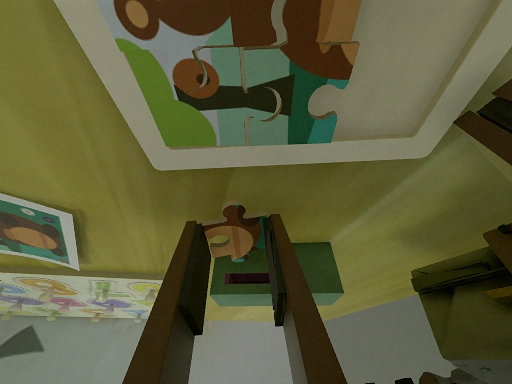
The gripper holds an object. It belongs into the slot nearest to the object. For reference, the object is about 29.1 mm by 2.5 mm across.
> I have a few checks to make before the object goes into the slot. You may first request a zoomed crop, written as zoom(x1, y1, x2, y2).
zoom(220, 180, 360, 320)
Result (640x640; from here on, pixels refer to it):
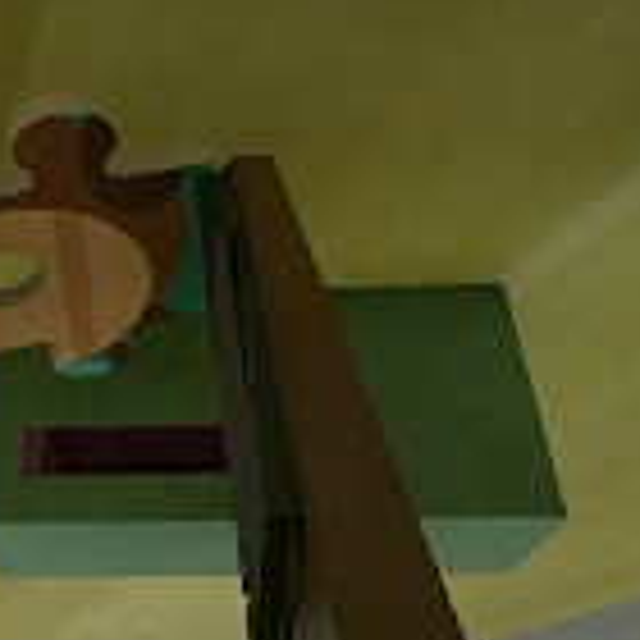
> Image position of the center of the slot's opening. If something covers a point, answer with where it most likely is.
(157, 449)
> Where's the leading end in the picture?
(94, 365)
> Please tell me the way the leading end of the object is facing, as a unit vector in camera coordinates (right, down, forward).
[0.01, 0.72, 0.69]
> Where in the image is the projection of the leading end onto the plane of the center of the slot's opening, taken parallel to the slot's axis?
(107, 412)
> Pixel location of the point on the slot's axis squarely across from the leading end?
(149, 404)
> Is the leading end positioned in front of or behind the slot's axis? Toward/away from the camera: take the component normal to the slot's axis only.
Behind
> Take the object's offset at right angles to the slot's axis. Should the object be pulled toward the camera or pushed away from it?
pulled
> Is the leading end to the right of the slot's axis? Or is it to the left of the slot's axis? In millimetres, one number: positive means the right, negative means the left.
-5.6
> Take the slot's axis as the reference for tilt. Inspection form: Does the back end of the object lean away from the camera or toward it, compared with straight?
The back end leans 4° away from the camera.
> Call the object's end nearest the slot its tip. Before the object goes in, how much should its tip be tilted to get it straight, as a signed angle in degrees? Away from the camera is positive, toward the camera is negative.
+4°
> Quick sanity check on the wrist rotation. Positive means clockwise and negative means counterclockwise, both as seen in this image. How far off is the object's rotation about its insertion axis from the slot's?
-12°
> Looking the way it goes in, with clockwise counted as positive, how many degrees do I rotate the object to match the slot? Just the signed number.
+12
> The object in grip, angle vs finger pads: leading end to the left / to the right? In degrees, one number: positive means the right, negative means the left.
0
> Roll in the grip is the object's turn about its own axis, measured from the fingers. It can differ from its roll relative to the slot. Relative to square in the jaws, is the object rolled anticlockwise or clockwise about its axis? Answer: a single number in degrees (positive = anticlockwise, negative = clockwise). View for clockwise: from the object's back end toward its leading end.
6
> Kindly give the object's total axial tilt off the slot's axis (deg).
5°
